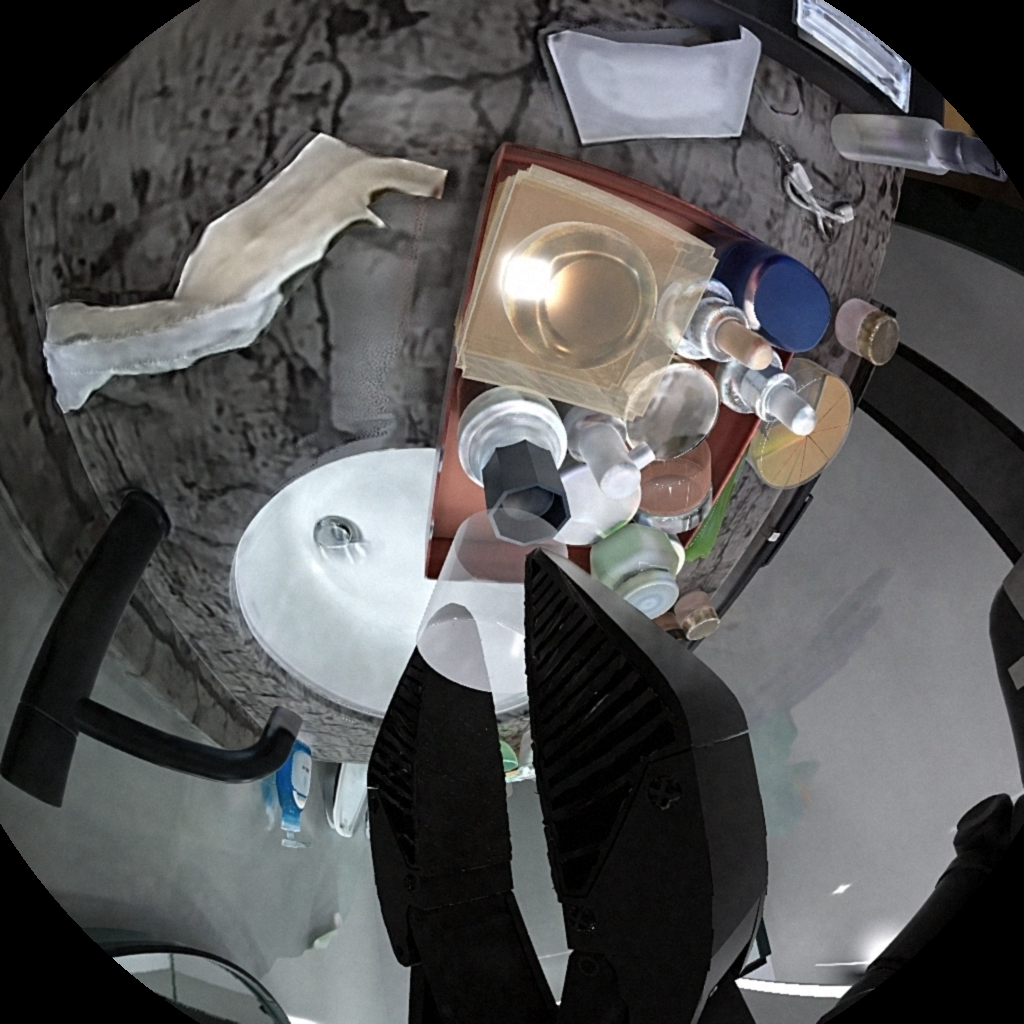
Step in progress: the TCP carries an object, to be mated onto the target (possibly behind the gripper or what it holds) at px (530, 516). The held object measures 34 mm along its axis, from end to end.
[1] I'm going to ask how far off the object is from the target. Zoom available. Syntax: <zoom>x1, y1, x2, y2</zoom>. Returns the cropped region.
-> <zoom>370, 450, 690, 770</zoom>
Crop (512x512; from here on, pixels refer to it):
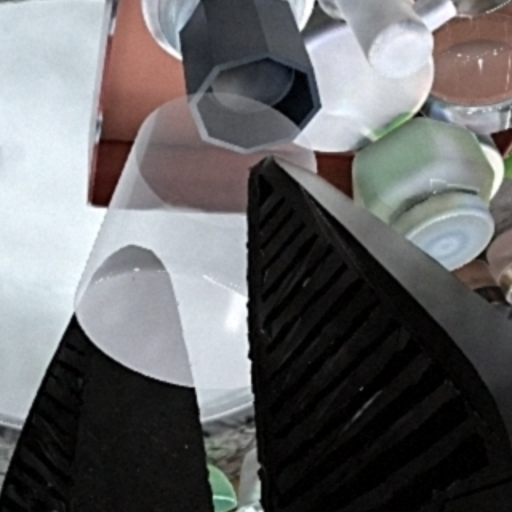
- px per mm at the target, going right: 5.3

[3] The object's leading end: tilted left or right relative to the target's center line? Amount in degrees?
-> right, 16 degrees

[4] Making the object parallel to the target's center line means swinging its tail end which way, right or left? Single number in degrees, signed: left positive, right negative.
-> -16
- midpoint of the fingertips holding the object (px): [202, 209]
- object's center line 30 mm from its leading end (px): [188, 313]
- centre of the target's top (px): [256, 106]
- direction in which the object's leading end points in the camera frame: [0.16, -0.61, 0.78]
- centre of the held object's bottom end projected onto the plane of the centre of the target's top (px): [213, 104]

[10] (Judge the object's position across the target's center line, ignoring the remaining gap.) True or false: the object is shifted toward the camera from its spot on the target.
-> True
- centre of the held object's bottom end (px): [224, 166]
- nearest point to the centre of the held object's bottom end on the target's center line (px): [271, 167]

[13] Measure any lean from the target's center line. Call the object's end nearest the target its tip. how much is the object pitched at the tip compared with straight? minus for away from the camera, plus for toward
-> -6°

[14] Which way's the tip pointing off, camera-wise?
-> Away from the camera.
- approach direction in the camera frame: [-0.13, -0.66, 0.74]
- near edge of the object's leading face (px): [209, 92]
